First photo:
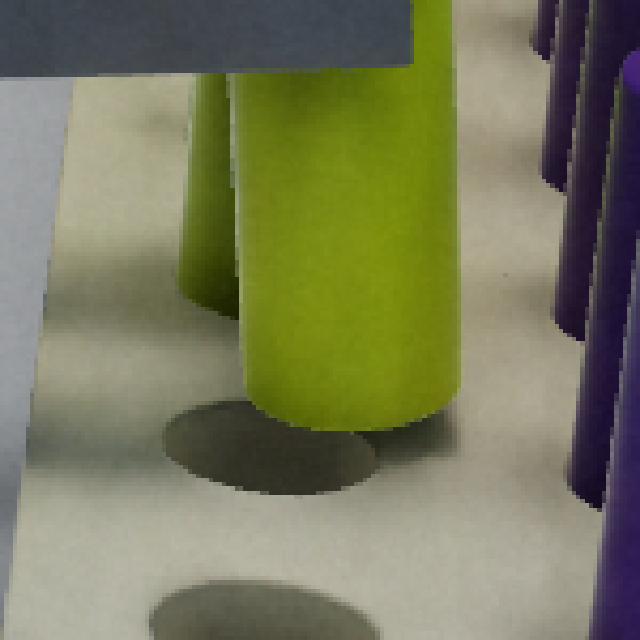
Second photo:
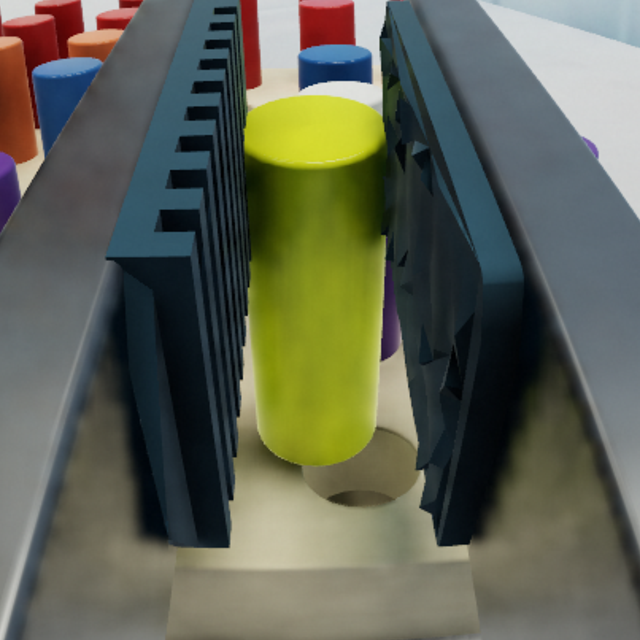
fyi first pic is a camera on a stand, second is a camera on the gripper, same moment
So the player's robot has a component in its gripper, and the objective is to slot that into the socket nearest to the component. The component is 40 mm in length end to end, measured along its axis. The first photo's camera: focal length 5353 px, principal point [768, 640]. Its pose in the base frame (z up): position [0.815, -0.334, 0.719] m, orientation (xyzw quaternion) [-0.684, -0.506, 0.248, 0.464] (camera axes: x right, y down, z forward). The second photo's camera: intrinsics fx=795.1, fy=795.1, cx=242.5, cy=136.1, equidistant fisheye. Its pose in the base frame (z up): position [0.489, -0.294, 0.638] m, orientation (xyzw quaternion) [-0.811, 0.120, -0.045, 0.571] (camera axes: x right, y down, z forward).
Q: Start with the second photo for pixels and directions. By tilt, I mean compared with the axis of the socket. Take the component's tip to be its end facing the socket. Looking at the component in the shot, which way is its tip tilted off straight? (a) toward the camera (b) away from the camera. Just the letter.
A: b
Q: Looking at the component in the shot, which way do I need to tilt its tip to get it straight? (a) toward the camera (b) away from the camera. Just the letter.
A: a
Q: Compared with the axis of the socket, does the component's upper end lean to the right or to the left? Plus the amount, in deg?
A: Right, 1°
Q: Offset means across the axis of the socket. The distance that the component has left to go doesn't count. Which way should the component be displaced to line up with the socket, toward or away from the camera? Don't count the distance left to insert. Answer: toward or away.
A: toward
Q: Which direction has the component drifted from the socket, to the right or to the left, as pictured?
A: It has drifted to the left.
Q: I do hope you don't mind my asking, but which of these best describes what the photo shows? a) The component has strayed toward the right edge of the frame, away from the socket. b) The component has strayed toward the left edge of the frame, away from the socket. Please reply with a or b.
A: b
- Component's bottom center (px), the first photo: [353, 388]
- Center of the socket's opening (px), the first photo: [272, 445]
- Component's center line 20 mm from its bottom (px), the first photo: [343, 104]
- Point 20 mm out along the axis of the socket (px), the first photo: [300, 160]
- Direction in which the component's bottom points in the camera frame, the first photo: [0.00, 0.89, 0.46]
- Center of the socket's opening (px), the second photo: [361, 463]
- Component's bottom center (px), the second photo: [316, 422]
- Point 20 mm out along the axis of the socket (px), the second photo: [364, 324]
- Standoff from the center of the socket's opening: 2.3 mm
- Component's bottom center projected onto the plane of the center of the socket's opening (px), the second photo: [316, 436]
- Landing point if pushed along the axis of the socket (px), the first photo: [350, 419]
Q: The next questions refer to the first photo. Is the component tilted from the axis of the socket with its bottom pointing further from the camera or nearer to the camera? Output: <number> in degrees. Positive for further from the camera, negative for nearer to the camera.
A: 1
